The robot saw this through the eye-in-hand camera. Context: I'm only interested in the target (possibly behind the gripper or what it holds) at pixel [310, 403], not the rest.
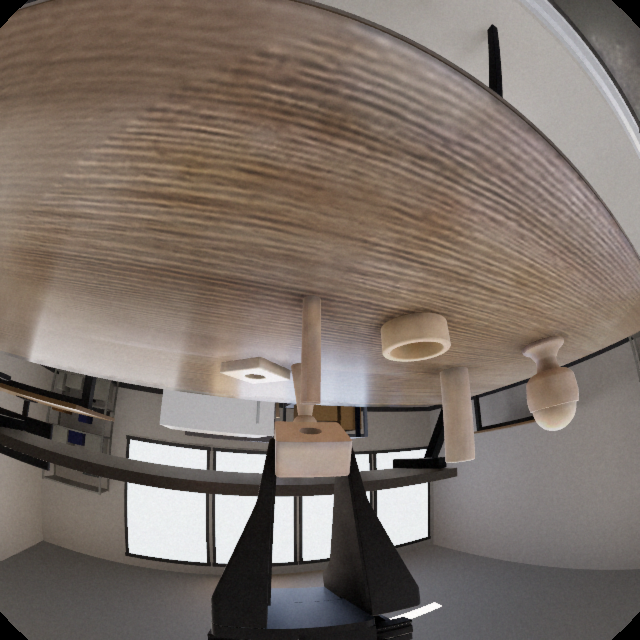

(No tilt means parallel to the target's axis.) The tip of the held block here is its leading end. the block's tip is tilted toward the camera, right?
yes

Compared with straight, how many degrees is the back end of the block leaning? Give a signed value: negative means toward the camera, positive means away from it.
+20.8°

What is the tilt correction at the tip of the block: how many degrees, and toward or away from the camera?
20.8° away from the camera

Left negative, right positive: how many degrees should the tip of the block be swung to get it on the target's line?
-2.5°

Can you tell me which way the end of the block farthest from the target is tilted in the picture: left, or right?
Left
